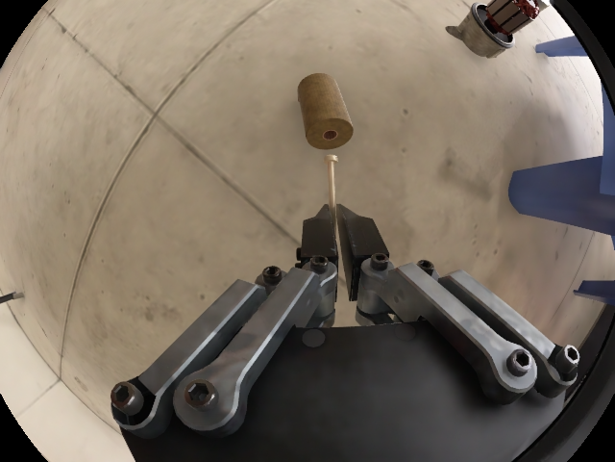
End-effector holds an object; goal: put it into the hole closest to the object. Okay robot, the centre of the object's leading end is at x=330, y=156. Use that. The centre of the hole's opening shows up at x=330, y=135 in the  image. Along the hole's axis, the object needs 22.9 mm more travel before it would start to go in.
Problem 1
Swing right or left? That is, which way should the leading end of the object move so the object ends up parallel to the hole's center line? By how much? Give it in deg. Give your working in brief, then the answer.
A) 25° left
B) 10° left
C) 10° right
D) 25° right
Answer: Leading end at x=330, y=156
30 mm back along its center line: x=332, y=208
If it were straight, that would be at x=340, y=203
The difference has a component of 9.8 px left
At about 1.89 px/mm, that's 9.8 / 1.89 = 5.2 mm
Its tail end leans asin(5.2 / 30) = 10° that way, so its leading end points right
Answer: B
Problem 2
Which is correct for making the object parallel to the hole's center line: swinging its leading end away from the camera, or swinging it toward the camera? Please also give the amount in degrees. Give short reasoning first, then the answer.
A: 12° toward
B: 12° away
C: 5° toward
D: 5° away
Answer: Leading end at x=330, y=156
30 mm back along its center line: x=332, y=208
If it were straight, that would be at x=340, y=203
The difference has a component of 5.0 px away from the camera
At about 0.78 px/mm, that's 5.0 / 0.78 = 6.4 mm
Its tail end leans asin(6.4 / 30) = 12° that way, so its leading end points toward the camera
Answer: B
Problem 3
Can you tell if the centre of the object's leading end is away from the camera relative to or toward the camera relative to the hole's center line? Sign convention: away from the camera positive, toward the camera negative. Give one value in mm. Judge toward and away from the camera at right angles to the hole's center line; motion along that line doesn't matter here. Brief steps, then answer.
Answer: Leading end at x=330, y=156, hole at x=330, y=135
Gap along the axis ≈ 22.9 mm
Pushed straight in, it lands at x=323, y=128
Its miss has a component of 8.2 px toward the camera
Scale that way ≈ 1.03 px/mm
Offset = 8.2 / 1.03 = 8.0 mm
Answer: -8.0
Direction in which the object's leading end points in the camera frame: [-0.01, -1.00, 0.09]
